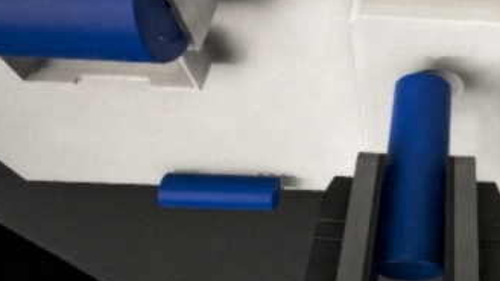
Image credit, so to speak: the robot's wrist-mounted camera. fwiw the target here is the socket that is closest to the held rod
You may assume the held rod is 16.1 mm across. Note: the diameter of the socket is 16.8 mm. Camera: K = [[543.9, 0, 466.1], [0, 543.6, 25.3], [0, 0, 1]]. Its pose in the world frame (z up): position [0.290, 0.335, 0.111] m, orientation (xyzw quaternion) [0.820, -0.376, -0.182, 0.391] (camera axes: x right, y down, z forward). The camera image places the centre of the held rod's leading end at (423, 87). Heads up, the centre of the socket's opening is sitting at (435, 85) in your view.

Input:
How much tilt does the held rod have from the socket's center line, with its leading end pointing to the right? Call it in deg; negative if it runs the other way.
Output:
1
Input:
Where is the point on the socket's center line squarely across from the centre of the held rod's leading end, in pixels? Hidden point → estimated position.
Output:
(434, 106)
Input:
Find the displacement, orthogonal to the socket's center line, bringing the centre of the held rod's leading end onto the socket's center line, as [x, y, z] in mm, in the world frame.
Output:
[-6.4, -9.0, 0.0]
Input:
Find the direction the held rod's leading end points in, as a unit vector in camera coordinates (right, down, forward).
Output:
[0.02, -0.78, 0.63]
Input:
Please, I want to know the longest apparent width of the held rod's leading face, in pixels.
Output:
57 px
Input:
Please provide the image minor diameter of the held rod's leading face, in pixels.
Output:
31 px
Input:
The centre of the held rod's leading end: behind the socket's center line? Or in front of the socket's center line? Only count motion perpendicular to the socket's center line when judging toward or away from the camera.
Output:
In front
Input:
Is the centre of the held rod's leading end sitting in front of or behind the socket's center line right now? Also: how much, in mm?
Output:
In front, 10.4 mm
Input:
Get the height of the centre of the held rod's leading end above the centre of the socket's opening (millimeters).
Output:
7.6 mm
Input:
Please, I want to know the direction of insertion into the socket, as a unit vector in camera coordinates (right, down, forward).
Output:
[0.00, -0.78, 0.63]
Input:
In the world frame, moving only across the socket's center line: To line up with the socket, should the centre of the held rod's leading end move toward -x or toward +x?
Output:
-x
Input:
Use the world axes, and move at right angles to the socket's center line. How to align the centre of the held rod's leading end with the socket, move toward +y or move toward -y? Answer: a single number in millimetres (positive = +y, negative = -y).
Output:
-9.0
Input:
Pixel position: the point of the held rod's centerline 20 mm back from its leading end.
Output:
(418, 152)
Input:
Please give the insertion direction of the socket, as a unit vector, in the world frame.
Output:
[0.00, 0.00, -1.00]
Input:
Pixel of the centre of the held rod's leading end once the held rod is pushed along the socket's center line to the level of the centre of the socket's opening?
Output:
(424, 65)
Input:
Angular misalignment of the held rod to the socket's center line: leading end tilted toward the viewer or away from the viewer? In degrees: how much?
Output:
0 degrees
